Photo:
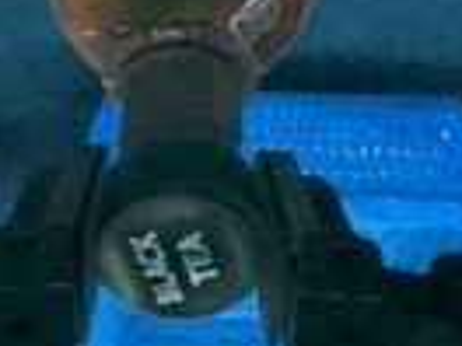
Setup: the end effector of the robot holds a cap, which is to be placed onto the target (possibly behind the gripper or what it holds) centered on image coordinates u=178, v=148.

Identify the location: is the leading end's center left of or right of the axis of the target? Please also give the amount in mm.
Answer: 0.6 mm right
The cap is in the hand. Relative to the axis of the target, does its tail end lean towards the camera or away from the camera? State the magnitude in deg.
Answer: 21° towards
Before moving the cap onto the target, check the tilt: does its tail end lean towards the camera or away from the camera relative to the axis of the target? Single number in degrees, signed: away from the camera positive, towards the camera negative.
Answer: -21
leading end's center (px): (181, 205)
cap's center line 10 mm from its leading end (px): (180, 239)
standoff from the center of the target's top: 12.9 mm
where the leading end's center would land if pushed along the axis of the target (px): (181, 148)
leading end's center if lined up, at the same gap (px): (177, 204)
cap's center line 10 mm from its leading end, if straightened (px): (180, 253)
